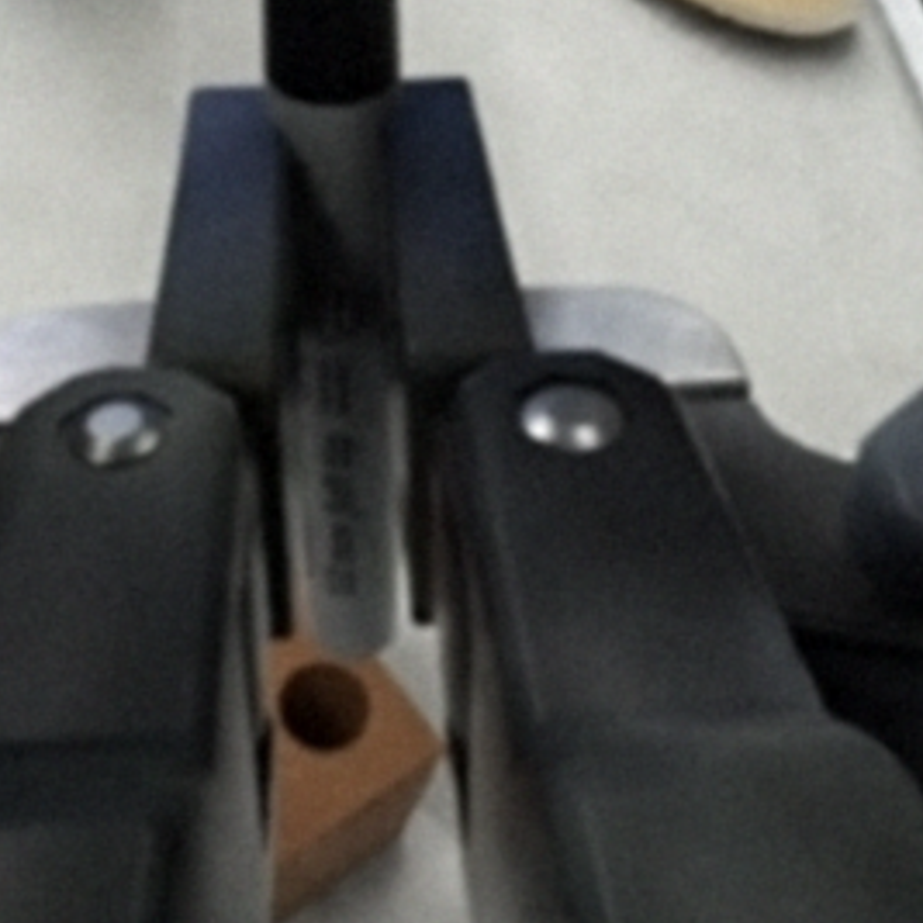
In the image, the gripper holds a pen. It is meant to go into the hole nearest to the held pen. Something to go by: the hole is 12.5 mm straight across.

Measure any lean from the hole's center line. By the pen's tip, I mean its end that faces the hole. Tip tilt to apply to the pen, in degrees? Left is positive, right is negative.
+10°

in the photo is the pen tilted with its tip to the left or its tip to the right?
right

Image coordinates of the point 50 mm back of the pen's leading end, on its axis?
(342, 327)

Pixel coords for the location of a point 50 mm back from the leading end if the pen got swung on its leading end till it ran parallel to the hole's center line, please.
(452, 333)

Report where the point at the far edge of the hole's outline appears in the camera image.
(338, 665)

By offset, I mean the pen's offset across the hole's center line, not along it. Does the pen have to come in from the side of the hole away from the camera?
No

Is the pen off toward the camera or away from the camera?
toward the camera

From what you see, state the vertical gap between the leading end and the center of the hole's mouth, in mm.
31.3 mm

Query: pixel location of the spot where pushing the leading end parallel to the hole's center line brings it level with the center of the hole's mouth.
(310, 734)

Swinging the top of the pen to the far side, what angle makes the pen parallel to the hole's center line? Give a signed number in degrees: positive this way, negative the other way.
3

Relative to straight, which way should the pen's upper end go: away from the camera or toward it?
Its upper end should go away from the camera.

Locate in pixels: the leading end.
(352, 616)
